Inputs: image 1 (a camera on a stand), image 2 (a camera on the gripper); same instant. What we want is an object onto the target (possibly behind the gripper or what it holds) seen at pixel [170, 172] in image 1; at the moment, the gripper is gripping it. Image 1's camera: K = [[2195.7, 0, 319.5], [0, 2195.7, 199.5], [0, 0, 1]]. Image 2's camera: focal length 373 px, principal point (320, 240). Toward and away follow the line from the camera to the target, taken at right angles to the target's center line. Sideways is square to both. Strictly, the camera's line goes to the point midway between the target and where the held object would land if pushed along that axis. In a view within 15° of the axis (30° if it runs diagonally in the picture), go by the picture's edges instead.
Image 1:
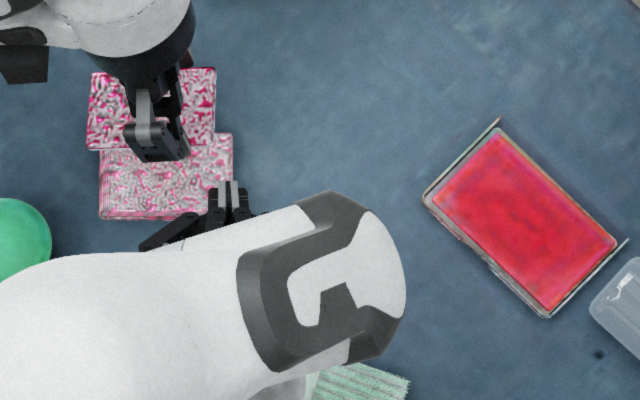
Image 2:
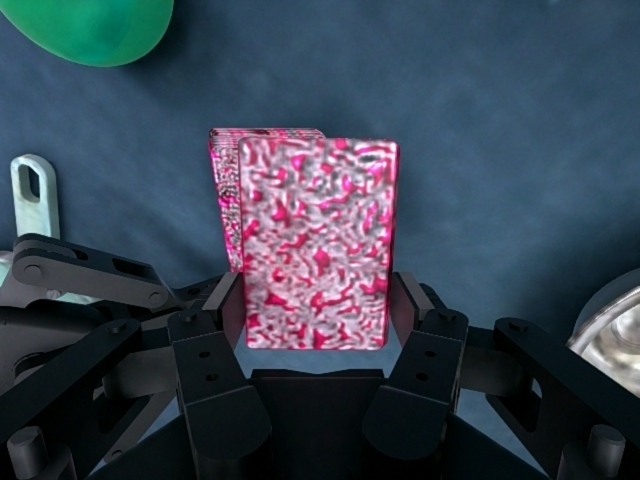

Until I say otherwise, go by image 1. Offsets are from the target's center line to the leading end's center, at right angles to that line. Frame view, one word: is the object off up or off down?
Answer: up

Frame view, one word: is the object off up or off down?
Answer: up

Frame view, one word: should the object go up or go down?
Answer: down

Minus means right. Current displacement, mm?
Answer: 12.9 mm

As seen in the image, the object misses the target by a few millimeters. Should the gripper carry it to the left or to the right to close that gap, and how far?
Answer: To the right, 12.9 mm

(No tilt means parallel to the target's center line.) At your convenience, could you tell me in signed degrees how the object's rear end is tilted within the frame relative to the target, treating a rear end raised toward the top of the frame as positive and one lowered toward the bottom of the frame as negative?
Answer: +9°

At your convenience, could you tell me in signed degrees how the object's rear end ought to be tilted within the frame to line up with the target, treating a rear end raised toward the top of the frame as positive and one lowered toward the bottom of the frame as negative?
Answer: -9°

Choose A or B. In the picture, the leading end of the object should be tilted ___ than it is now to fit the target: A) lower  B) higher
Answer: B

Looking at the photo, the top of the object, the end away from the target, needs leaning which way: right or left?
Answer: right
